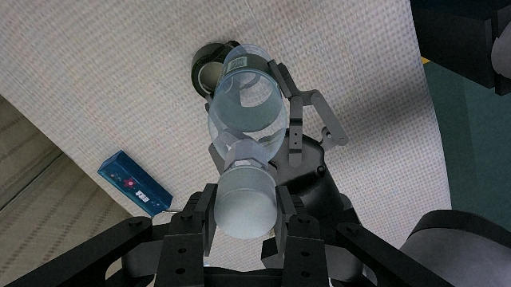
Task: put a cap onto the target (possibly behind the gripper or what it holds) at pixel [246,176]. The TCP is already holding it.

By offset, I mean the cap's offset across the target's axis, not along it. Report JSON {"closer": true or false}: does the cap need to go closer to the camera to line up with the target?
{"closer": true}

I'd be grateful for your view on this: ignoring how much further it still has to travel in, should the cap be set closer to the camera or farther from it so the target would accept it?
closer

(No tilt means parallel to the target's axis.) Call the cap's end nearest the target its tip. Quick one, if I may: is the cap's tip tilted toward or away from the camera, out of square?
Away

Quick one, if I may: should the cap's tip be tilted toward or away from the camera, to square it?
Toward
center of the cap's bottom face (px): (246, 190)
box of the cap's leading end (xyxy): [216, 164, 276, 213]
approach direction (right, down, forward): [-0.01, -0.53, 0.85]
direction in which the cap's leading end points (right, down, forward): [-0.01, -0.44, 0.90]
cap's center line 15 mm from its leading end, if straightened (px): (246, 209)
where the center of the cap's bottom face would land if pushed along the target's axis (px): (246, 182)
